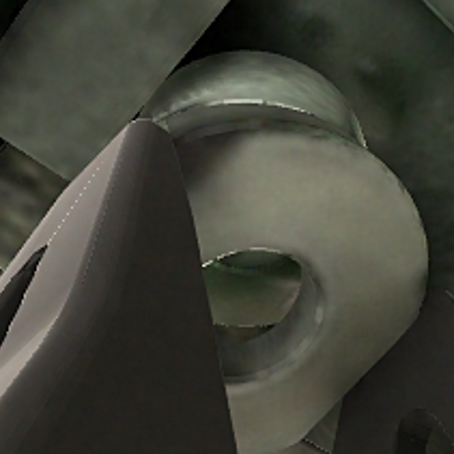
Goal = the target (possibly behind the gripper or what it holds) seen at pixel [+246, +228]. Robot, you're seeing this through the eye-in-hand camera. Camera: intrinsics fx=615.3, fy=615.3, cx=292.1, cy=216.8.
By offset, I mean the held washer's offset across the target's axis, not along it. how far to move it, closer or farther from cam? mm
farther, 2.8 mm
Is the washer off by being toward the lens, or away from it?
Toward the lens, 2.8 mm.
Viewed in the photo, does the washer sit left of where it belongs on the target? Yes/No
Yes
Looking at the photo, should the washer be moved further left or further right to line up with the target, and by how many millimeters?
Further right, 1.4 mm
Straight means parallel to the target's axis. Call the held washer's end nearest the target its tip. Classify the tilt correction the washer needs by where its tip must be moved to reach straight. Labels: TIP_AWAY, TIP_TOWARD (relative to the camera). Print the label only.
TIP_TOWARD
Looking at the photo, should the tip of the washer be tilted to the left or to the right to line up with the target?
To the right.
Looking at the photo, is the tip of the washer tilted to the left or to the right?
To the left.
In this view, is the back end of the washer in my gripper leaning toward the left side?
No
